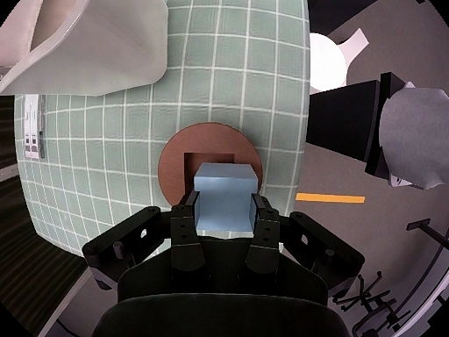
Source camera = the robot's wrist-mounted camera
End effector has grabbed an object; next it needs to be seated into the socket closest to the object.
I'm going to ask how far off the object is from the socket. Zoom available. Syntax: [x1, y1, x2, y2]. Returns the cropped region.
[150, 120, 280, 250]
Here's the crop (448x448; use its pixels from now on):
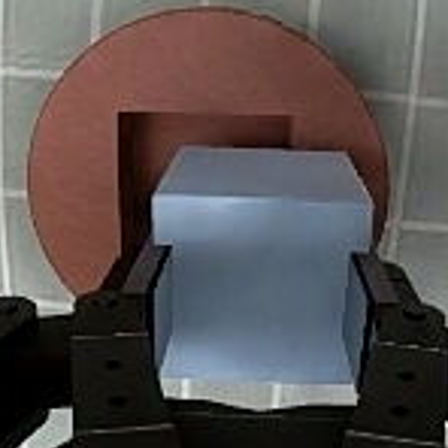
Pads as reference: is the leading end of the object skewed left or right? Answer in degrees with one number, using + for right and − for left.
0
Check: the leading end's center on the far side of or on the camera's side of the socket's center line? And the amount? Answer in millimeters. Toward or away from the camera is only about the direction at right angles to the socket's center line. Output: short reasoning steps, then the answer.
Leading end at (260,225), socket at (203,197)
Gap along the axis ≈ 3.6 mm
Pushed straight in, it lands at (260,222)
Its miss has a component of 17.2 px away from the camera
Scale that way ≈ 2.94 px/mm
Offset = 17.2 / 2.94 = 5.9 mm
Answer: 5.9 mm to the far side
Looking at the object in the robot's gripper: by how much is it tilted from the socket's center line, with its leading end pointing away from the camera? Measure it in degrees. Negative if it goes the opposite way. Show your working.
If it were straight, the object would be seen about 20° from end-on
It's seen about 20° from end-on
Its tail end leans 20 - 20 = 0°
Answer: 0
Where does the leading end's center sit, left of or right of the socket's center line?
Right
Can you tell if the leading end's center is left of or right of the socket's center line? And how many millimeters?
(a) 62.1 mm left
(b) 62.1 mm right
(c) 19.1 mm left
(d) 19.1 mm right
d
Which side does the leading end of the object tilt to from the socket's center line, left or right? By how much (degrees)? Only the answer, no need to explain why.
0 degrees
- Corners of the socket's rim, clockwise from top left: (116,110), (294,115), (286,277), (121,271)
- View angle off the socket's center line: 18 degrees
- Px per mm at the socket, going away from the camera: 3.0
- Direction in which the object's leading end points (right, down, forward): [0.01, -0.25, 0.97]
